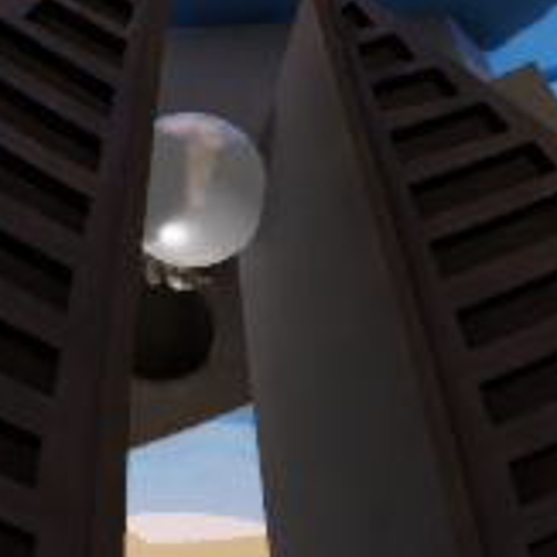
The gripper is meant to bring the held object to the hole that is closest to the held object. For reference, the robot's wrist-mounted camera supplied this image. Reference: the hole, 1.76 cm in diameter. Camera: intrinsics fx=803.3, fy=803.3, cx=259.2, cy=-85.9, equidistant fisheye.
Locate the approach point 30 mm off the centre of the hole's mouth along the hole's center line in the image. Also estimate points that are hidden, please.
(170, 260)

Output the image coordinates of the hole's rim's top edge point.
(159, 250)

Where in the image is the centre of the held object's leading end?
(171, 280)

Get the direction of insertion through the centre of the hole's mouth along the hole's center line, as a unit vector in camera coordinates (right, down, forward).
[-0.16, 0.62, 0.77]

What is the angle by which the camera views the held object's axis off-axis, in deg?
33°

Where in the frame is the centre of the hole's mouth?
(156, 315)

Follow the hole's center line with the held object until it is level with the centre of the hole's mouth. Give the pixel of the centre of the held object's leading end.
(160, 317)

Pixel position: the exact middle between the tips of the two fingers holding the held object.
(207, 111)

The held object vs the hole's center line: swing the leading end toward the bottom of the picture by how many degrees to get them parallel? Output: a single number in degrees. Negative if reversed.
-20

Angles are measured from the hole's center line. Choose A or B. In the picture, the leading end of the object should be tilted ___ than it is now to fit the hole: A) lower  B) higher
B

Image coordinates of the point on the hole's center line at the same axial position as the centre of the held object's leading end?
(166, 276)

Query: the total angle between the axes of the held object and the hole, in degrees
20°
